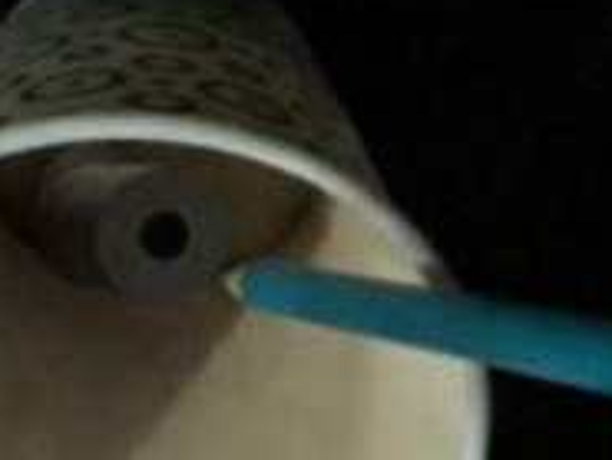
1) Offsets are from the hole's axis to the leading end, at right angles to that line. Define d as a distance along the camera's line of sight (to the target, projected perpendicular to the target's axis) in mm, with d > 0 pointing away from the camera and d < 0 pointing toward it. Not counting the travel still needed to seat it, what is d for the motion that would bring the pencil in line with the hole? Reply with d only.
2.5

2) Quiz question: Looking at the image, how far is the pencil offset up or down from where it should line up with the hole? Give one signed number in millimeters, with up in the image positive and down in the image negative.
-4.8 mm

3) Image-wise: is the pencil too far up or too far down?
Too far down

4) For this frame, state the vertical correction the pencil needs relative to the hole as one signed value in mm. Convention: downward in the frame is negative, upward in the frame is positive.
+4.8 mm
